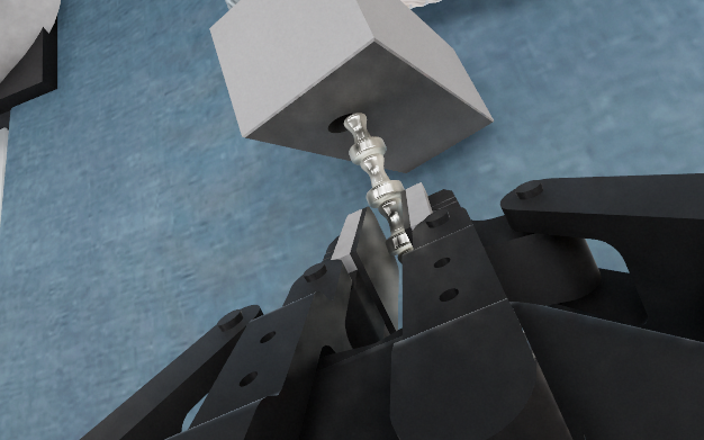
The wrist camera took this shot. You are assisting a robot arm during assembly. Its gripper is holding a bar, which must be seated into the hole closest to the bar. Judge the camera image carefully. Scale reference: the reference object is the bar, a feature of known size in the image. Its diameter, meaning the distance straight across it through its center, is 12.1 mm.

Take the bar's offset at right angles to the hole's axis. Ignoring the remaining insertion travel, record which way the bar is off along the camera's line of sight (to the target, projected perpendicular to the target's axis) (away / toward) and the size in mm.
Toward, 8.6 mm

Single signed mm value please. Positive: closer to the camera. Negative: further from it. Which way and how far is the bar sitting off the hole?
8.6

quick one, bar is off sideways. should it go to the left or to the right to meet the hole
to the left

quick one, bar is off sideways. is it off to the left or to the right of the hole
to the right

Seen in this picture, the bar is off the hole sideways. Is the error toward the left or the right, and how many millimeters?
Toward the right, 3.6 mm
